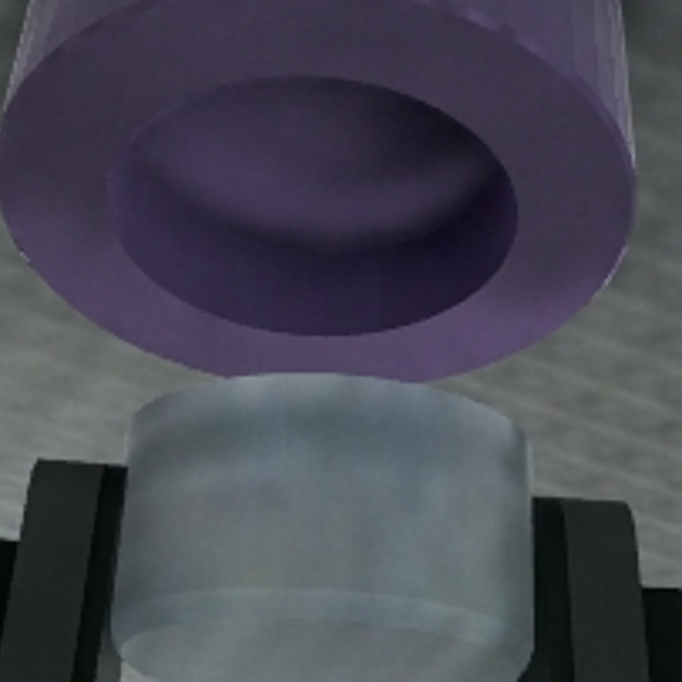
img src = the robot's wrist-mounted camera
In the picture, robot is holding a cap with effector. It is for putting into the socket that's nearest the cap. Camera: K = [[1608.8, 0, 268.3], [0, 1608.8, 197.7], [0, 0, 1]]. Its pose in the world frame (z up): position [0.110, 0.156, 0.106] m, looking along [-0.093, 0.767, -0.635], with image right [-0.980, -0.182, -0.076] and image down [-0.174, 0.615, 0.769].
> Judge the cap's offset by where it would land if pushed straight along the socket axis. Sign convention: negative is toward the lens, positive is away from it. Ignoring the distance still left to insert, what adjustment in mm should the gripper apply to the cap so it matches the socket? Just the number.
-2
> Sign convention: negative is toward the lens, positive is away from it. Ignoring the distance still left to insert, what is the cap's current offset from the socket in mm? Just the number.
2
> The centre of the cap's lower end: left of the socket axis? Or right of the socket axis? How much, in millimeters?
Right, 3 mm
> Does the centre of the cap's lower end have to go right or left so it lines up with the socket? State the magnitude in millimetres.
Left, 3 mm
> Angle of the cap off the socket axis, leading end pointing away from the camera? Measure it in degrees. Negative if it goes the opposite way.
-11
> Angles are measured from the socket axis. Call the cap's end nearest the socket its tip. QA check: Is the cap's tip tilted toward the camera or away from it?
The tip is tilted 11° toward the camera.
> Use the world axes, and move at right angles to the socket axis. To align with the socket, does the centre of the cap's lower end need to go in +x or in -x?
+x
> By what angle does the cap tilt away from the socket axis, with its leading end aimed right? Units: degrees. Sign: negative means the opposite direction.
-1
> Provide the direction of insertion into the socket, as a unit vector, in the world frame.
[0.00, 0.00, -1.00]
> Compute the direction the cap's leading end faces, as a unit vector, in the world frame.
[0.05, -0.19, -0.98]
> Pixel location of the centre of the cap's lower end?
(327, 449)
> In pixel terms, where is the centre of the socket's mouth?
(310, 218)
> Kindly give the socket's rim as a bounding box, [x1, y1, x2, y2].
[107, 75, 517, 336]
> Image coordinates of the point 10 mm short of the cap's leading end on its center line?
(321, 577)
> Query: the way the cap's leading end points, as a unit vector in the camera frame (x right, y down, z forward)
[0.06, -0.88, 0.47]
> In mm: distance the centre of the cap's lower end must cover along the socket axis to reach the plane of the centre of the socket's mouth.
21 mm
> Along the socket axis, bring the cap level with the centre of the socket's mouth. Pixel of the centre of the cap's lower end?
(340, 235)
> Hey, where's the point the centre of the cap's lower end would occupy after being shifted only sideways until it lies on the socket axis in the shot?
(293, 433)
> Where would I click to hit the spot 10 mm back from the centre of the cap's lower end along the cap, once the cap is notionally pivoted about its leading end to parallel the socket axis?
(320, 567)
